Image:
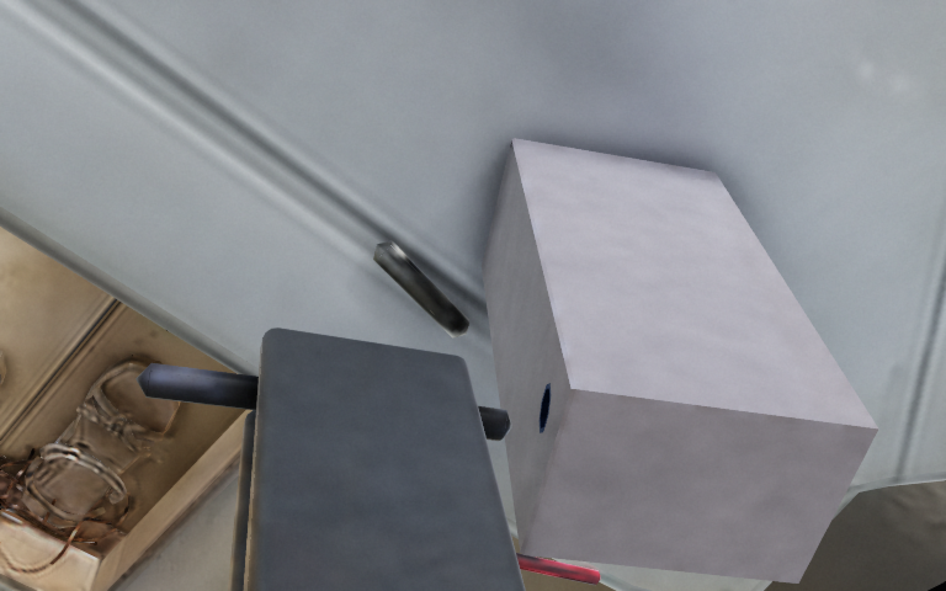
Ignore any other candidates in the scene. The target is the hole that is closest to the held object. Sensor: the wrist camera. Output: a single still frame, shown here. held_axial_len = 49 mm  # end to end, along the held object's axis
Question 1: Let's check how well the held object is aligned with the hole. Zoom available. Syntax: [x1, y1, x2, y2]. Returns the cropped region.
[440, 360, 590, 510]
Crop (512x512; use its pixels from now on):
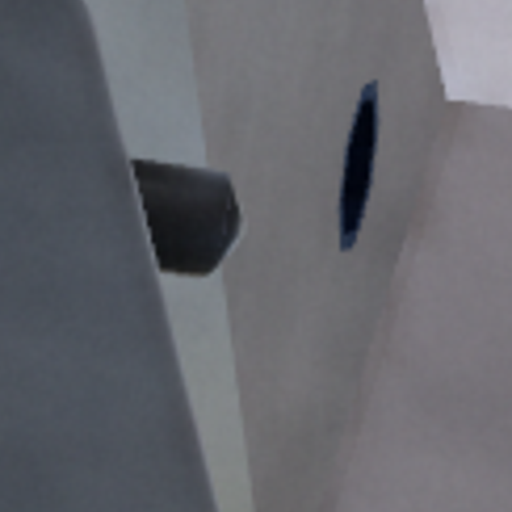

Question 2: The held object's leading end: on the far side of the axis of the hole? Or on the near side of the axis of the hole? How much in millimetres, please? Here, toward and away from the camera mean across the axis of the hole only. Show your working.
Leading end at (250, 229), hole at (358, 166)
Gap along the axis ≈ 5.9 mm
Pushed straight in, it lands at (394, 247)
Its miss has a component of 44.8 px to the near side
Scale that way ≈ 6.03 px/mm
Offset = 44.8 / 6.03 = 7.4 mm
=> Near side, 7.4 mm

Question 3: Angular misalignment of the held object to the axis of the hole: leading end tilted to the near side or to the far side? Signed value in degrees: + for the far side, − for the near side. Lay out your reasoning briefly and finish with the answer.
Leading end at (250, 229)
10 mm back along its center line: (7, 198)
If it were straight, that would be at (0, 198)
The difference has a component of 4.4 px to the near side
At about 3.62 px/mm, that's 4.4 / 3.62 = 1.2 mm
Its tail end leans asin(1.2 / 10) = 7° that way, so its leading end points to the far side
=> 7

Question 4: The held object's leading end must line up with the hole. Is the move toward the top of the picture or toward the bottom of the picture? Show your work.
Leading end at (250, 229), hole at (358, 166)
Gap along the axis ≈ 5.9 mm
Pushed straight in, it lands at (394, 247)
Its miss has a component of 75.7 px toward the bottom of the picture
Scale that way ≈ 24.7 px/mm
Offset = 75.7 / 24.7 = 3.1 mm
=> Up

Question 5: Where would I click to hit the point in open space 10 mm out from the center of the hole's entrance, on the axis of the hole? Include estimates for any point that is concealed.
(124, 136)

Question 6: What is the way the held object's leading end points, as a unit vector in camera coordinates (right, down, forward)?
[0.95, 0.16, 0.27]
